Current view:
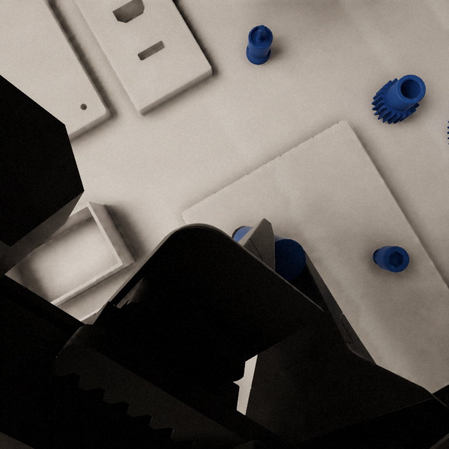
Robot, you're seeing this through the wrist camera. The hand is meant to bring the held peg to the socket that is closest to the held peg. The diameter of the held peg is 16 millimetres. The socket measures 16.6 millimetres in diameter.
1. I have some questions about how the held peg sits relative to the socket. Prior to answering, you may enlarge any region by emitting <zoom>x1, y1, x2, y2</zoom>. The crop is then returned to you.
<zoom>200, 180, 300, 280</zoom>
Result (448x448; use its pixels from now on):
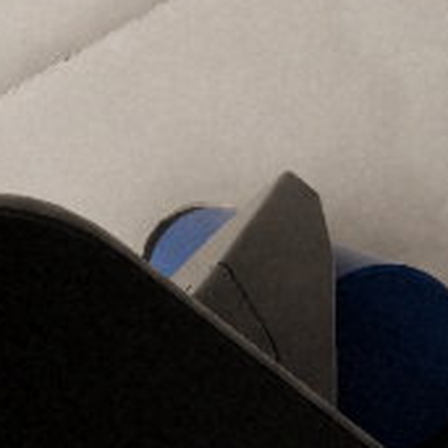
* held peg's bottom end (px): (213,275)
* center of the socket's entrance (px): (209,271)
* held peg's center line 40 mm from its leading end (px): (343,341)
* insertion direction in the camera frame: [0.02, 0.04, 1.00]
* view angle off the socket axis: 3 deg
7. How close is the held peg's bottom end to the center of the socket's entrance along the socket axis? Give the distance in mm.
Hard to tell from nearly end-on: about 0 to 17 mm. A side view would help.
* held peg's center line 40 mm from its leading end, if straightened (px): (238,283)
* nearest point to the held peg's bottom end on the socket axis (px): (212,272)
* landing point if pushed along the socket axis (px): (210,274)
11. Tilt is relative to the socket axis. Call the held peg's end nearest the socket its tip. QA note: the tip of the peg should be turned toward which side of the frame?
Right
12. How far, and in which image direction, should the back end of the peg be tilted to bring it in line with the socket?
13° to the left
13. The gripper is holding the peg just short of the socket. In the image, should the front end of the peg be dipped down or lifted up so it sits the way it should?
down
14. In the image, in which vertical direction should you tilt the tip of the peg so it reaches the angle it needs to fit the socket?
Down
